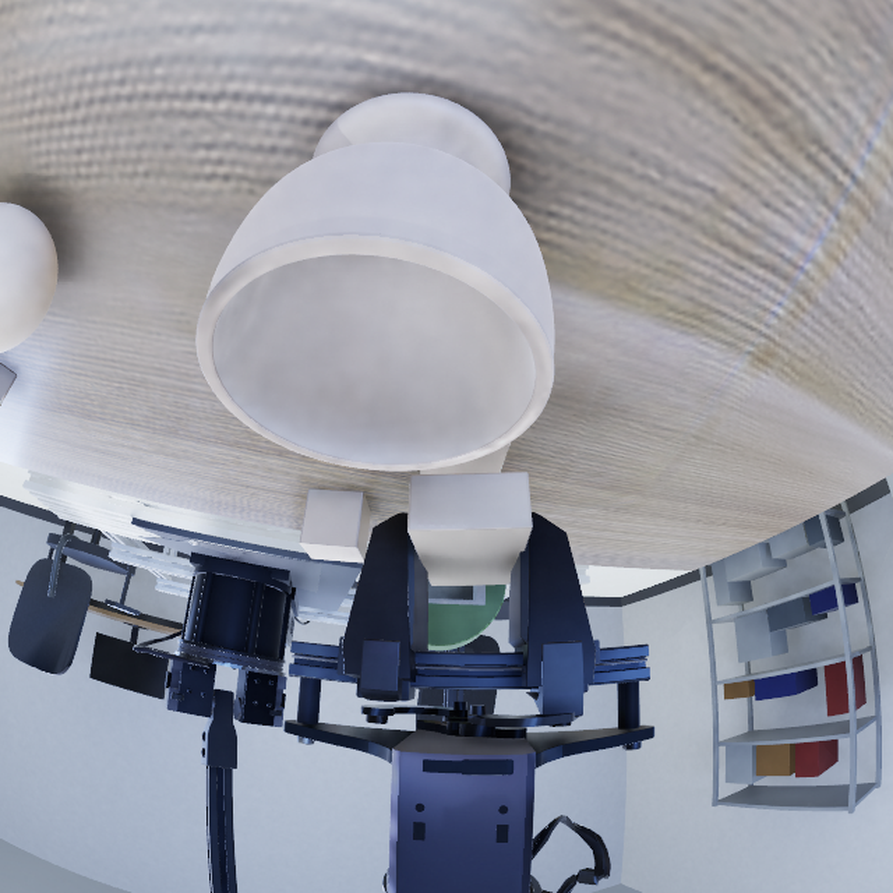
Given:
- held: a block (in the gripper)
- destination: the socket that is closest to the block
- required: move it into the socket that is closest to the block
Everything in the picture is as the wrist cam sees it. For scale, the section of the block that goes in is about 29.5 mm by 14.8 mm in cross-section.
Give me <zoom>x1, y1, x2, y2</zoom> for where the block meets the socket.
<zoom>350, 430, 590, 670</zoom>
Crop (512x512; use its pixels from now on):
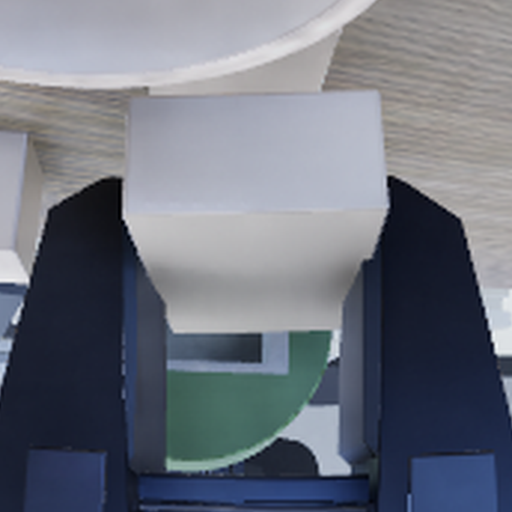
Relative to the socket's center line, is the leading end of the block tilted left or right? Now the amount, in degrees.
Right, 5.2°
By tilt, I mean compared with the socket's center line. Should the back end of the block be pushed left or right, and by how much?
Right, 5.2°
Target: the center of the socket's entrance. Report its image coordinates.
(191, 320)
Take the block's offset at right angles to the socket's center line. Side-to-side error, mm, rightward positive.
11.3 mm
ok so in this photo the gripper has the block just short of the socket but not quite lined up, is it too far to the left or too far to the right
too far to the right
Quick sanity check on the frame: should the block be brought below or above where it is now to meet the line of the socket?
Above
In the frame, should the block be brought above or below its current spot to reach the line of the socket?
Above
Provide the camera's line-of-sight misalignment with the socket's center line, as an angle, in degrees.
13.0°
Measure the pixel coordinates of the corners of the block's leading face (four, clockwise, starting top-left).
(173, 250), (344, 246), (348, 329), (172, 333)
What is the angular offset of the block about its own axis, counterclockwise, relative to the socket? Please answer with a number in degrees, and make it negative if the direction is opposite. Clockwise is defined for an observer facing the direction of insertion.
1.8
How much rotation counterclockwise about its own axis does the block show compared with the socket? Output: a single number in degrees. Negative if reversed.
1.8
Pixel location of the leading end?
(260, 290)
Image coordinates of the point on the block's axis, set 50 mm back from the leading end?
(253, 183)
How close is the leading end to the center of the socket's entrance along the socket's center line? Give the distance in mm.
Unclear when looking along the axis: roughly 23 to 43 mm. A look from the side would settle it.
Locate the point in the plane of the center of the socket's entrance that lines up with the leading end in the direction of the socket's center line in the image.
(248, 327)
